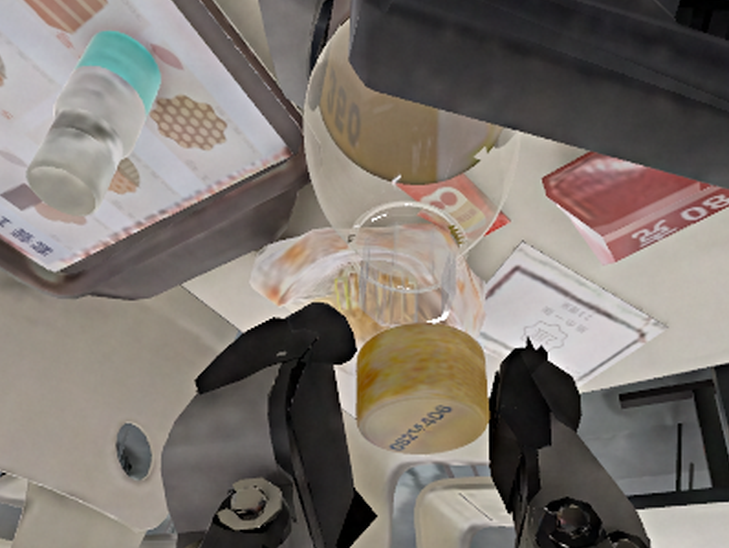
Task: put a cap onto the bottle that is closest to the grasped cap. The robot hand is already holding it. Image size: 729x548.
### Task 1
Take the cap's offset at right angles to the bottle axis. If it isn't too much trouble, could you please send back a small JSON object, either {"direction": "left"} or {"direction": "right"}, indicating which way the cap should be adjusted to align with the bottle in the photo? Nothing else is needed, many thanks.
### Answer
{"direction": "left"}
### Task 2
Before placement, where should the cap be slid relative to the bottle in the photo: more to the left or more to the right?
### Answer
It should be slid more to the left.
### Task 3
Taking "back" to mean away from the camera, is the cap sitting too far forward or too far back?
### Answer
too far back
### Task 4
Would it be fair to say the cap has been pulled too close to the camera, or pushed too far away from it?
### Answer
pushed
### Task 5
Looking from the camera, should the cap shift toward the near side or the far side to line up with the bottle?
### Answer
Near side
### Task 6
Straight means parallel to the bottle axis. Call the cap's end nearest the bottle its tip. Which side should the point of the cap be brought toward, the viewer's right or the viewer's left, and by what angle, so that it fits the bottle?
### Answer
The viewer's right, 3°
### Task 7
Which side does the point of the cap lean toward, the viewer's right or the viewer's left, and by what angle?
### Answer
The viewer's left, 3°
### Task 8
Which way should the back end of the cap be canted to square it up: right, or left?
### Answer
It should be canted left.
